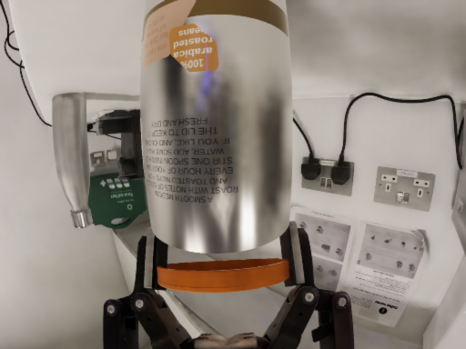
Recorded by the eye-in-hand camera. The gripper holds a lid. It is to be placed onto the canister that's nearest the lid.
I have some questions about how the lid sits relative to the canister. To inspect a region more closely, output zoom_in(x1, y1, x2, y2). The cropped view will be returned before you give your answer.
zoom_in(110, 129, 330, 349)
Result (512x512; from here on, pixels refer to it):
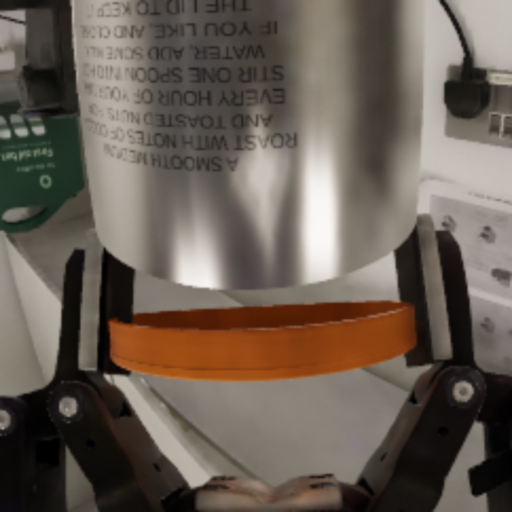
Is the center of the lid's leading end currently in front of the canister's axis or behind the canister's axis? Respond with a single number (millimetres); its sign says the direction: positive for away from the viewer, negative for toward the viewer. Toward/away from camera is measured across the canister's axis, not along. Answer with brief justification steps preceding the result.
Leading end at [261, 314], canister at [255, 204]
Gap along the axis ≈ 31.1 mm
Pushed straight on, it lands at [256, 202]
Its miss has a component of 1.2 px away from the viewer
Scale that way ≈ 1.7 px/mm
Offset = 1.2 / 1.7 = 0.7 mm
Final answer: +0.7
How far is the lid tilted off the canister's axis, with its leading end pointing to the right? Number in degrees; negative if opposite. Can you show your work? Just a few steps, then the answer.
Leading end at [261, 314]
10 mm back along its center line: [264, 352]
If it were straight, that would be at [263, 344]
The difference has a component of 0.2 px to the right
At about 3.9 px/mm, that's 0.2 / 3.9 = 0.1 mm
Its tail end leans asin(0.1 / 10) = 1° that way, so its leading end points to the left
Final answer: -1
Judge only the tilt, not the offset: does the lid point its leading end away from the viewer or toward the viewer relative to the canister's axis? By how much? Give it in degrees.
Away, 31 degrees
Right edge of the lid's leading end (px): [407, 301]
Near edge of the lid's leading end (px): [261, 329]
